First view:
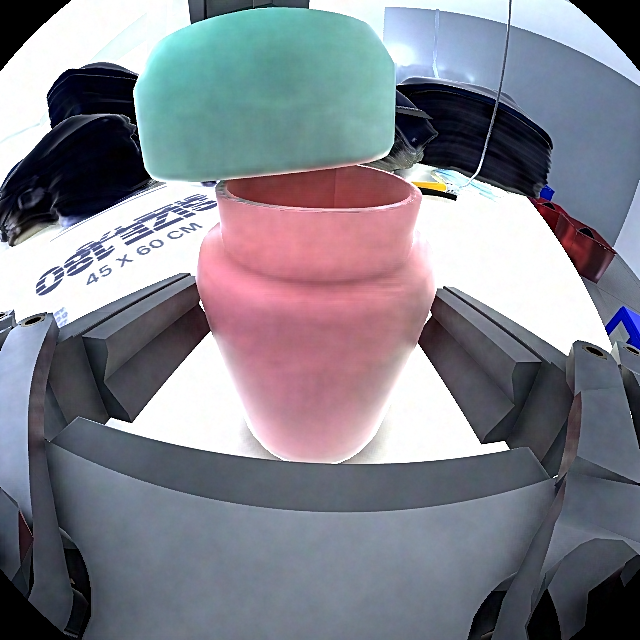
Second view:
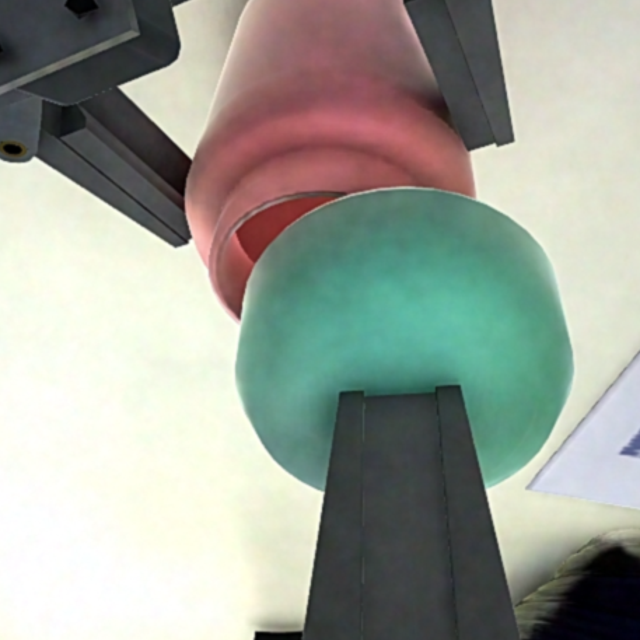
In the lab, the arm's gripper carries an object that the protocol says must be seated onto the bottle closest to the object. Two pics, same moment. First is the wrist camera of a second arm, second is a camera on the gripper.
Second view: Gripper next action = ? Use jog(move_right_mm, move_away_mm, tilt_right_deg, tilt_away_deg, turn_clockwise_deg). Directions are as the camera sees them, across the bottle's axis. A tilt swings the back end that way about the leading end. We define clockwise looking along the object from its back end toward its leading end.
jog(-18.4, -2.1, -1, 4, 0)
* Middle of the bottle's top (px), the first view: (318, 177)
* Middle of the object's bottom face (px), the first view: (267, 146)
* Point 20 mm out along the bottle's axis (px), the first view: (321, 107)
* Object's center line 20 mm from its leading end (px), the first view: (262, 83)
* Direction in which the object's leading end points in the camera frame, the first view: [0.01, 0.69, 0.72]
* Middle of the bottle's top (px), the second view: (323, 279)
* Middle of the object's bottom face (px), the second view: (398, 311)
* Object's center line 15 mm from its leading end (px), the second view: (399, 354)
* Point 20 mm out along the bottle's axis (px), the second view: (318, 338)
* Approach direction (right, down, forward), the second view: [0.06, -0.72, 0.70]
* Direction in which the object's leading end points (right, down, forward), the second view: [0.05, -0.67, 0.74]
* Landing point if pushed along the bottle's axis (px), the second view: (397, 288)
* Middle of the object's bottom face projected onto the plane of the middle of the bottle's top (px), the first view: (267, 170)
